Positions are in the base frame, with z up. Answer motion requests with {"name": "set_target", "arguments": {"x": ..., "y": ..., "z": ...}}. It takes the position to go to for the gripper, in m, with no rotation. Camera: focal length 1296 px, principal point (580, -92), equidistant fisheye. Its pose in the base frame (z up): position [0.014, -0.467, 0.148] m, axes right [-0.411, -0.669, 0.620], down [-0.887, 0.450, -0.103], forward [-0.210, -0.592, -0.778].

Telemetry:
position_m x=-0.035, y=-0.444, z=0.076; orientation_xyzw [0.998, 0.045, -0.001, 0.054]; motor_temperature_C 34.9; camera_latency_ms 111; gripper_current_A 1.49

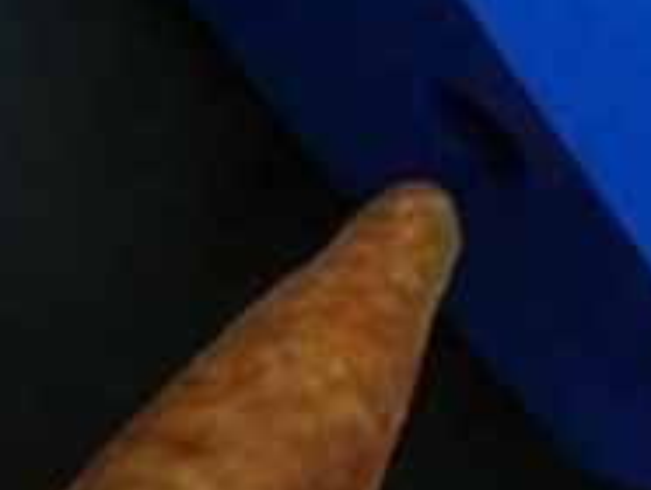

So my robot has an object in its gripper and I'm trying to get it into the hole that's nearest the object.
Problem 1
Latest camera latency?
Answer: 111 ms

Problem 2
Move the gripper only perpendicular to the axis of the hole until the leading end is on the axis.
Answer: {"name": "set_target", "arguments": {"x": -0.031, "y": -0.443, "z": 0.082}}
